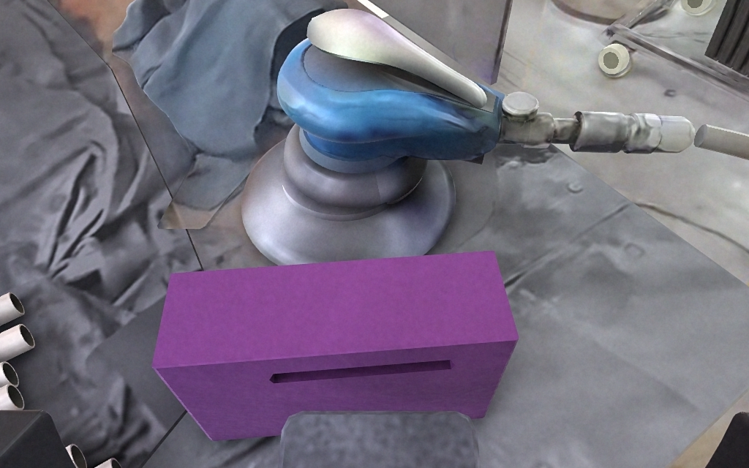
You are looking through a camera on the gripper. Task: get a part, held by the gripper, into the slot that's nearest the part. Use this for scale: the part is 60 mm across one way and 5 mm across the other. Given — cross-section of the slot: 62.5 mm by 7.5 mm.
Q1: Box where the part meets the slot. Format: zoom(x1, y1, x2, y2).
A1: zoom(200, 88, 580, 468)
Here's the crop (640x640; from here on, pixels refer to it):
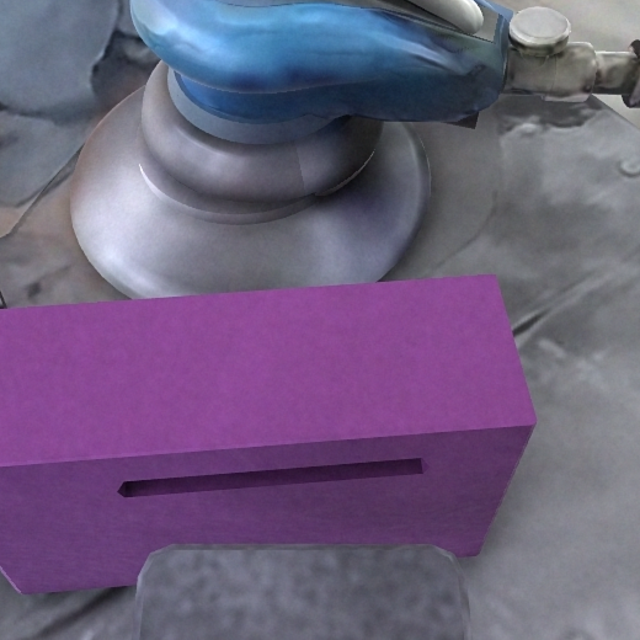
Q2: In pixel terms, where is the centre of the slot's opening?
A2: (274, 477)
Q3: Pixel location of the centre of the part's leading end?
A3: (301, 543)
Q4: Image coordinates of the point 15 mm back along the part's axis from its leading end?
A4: (301, 629)
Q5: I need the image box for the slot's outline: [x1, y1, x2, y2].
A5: [113, 457, 430, 498]
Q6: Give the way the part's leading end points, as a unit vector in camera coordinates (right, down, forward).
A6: [0.00, -0.81, 0.58]
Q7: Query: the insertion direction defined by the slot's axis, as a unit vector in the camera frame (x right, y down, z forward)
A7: [-0.08, -0.77, 0.63]
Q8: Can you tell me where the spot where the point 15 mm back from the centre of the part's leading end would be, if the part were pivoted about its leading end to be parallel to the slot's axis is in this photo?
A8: (308, 628)
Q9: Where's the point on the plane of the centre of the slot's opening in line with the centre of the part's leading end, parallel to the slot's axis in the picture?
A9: (295, 471)
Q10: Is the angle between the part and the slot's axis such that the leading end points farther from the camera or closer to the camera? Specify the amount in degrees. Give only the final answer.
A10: closer, 3.4°
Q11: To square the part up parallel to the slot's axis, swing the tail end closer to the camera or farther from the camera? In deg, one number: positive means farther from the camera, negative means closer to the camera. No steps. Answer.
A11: -3.4
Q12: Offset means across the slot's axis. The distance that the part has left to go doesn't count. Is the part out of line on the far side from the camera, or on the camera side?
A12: On the camera side, 1.9 mm.
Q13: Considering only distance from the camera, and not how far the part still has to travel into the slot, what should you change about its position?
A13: Move it farther from the camera
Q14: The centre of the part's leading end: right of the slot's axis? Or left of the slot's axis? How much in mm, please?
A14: right, 4.2 mm
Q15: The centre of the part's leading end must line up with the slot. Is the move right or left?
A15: left
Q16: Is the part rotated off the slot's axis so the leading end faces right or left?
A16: right
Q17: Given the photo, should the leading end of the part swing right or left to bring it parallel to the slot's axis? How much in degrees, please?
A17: left, 4.9°
